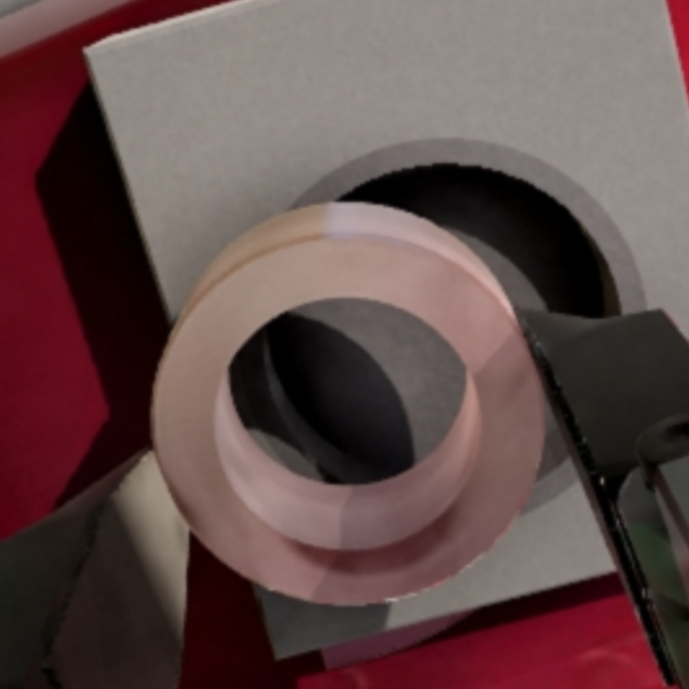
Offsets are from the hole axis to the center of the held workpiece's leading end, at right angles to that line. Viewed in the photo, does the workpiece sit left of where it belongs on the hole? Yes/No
Yes
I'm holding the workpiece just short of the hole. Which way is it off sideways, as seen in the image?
Left.
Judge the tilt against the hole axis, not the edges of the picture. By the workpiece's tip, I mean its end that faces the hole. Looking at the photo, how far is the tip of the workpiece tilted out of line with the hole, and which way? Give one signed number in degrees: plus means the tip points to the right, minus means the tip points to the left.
2°
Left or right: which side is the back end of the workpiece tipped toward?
Left
